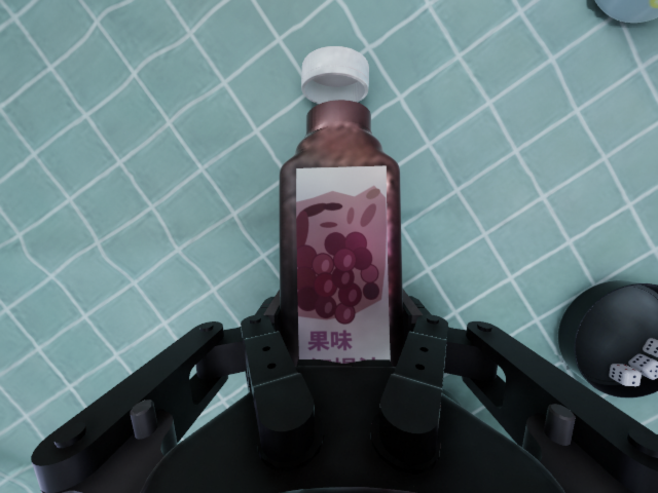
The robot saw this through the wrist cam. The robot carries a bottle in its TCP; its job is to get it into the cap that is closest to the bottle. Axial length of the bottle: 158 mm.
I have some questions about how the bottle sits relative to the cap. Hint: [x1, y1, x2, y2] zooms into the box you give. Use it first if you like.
[140, 0, 530, 390]
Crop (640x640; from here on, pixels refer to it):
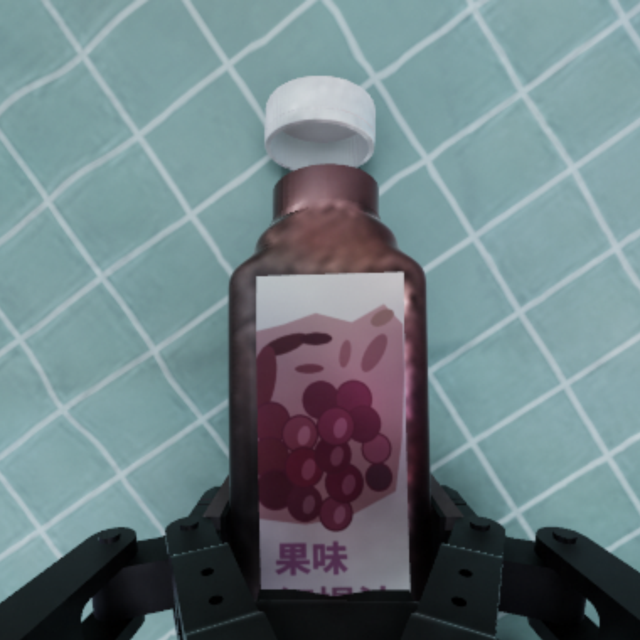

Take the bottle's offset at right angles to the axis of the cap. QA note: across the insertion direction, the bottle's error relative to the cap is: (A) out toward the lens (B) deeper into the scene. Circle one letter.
A

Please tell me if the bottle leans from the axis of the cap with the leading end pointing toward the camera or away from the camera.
Away

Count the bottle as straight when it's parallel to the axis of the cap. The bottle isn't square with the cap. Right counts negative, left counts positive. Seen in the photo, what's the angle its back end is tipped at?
-3°

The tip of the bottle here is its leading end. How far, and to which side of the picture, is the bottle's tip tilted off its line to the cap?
3° to the left

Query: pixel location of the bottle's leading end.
(325, 195)

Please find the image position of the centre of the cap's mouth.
(319, 150)

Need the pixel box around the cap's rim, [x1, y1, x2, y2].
[270, 122, 368, 172]

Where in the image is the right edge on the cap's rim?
(368, 151)

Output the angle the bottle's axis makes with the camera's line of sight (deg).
61

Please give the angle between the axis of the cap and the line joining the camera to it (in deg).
65

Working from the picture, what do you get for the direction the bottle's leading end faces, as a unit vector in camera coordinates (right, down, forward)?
[-0.02, -1.00, 0.04]

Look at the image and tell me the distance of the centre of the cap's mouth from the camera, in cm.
18.1 cm

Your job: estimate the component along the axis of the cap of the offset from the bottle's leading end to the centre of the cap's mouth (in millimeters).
22

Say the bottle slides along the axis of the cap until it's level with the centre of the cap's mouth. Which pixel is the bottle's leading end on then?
(327, 126)
